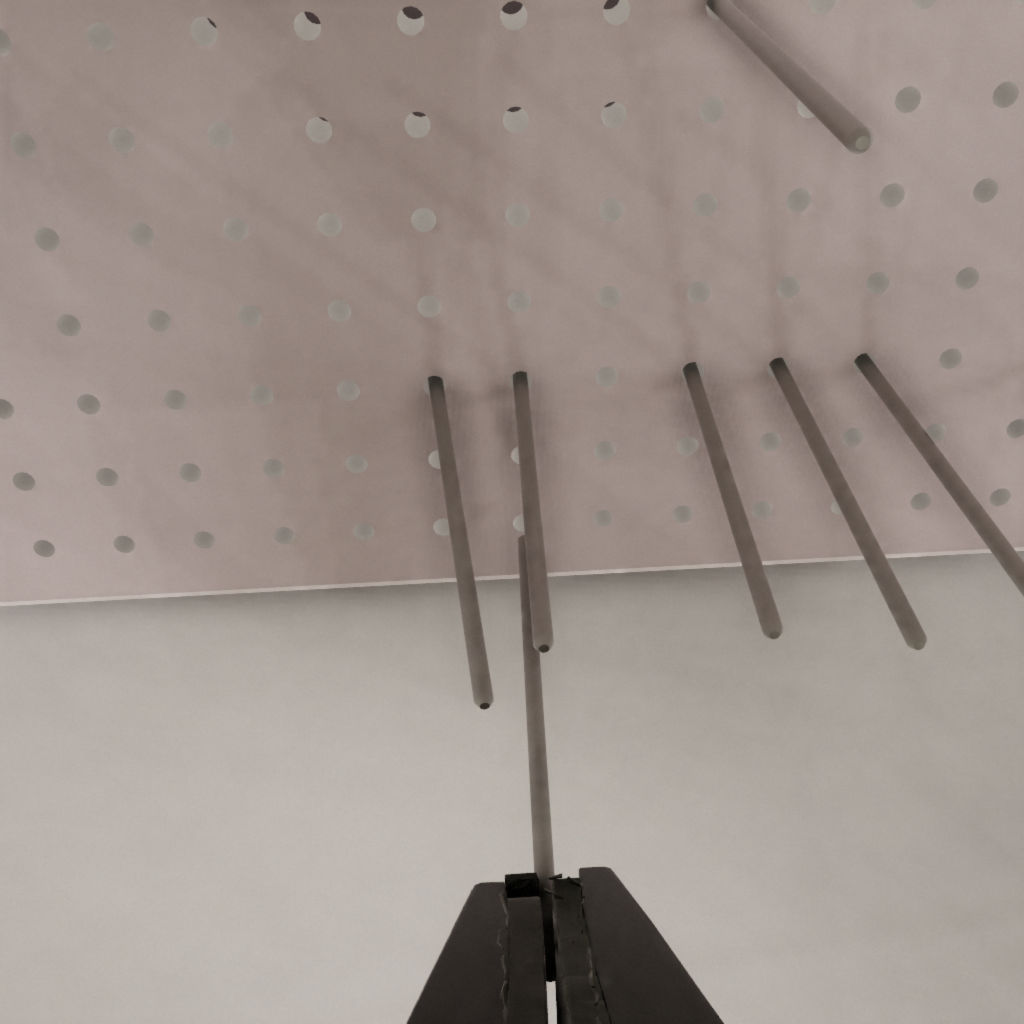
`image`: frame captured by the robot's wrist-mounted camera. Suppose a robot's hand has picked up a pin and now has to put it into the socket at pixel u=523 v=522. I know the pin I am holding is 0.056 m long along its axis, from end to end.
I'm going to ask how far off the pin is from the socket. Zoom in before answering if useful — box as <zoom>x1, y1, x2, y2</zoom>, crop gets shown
<zoom>380, 370, 720, 710</zoom>
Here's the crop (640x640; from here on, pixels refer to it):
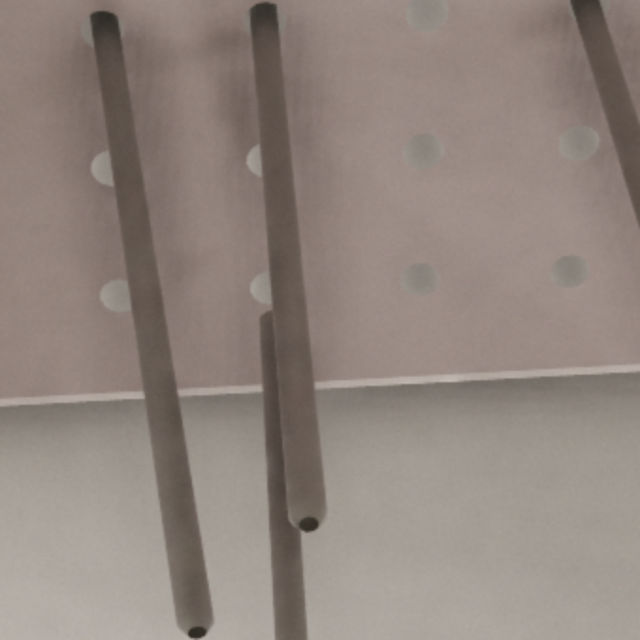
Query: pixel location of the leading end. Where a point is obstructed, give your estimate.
(272, 315)
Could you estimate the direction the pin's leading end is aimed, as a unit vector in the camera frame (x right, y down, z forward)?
[-0.03, -0.59, 0.81]
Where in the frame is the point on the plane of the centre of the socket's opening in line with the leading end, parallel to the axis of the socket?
(266, 239)
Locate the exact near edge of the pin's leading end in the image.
(271, 304)
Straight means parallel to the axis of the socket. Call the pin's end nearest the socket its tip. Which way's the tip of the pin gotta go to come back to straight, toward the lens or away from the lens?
Away
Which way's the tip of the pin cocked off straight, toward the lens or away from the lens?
Toward
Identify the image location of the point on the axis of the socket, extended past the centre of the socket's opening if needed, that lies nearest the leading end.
(276, 364)
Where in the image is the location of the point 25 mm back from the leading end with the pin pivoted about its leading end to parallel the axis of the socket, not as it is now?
(293, 588)
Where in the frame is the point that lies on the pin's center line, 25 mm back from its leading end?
(289, 607)
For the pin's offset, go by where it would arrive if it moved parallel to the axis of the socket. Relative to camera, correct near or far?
Far
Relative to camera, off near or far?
Near
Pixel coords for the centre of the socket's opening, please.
(270, 287)
